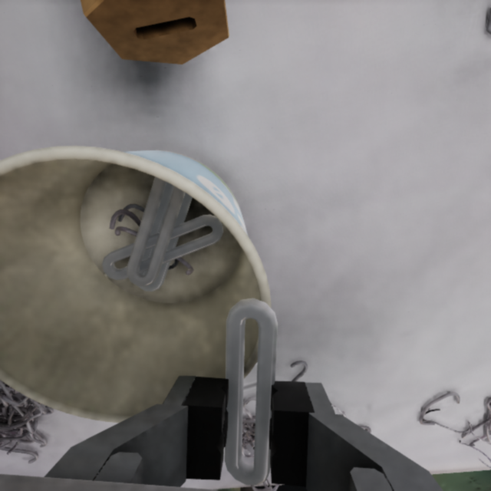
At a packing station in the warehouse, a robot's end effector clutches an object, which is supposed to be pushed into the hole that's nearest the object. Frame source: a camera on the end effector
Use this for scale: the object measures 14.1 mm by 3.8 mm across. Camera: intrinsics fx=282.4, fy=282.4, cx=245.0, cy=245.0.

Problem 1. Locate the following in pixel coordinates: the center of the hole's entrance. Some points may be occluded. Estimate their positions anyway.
(165, 28)
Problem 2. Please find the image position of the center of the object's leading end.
(252, 299)
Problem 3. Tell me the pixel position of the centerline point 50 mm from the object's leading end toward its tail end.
(247, 454)
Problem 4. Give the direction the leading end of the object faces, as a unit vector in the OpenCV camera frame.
[0.02, -0.98, -0.19]
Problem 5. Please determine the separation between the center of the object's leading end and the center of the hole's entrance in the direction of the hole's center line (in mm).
70 mm
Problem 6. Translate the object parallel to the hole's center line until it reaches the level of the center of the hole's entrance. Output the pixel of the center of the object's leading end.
(202, 21)
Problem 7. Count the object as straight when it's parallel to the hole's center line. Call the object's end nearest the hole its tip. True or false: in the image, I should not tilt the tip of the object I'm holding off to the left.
False
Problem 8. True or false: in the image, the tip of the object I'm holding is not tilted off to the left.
True
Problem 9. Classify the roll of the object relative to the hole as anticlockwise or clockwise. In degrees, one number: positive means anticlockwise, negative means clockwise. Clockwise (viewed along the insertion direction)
13
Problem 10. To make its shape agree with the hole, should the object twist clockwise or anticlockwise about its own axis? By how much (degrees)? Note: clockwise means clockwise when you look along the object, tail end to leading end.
Clockwise, 13°
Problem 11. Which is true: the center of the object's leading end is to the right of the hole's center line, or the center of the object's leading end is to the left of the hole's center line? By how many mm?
Right, 9 mm
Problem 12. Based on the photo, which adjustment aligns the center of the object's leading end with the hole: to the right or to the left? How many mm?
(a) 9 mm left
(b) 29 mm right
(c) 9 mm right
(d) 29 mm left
a
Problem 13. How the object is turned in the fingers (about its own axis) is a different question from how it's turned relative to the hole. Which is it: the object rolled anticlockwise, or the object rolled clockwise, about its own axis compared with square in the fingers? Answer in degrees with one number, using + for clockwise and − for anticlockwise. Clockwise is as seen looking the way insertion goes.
-11
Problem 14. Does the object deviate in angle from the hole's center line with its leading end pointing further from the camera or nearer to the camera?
Nearer
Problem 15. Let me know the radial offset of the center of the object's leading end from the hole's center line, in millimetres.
9 mm
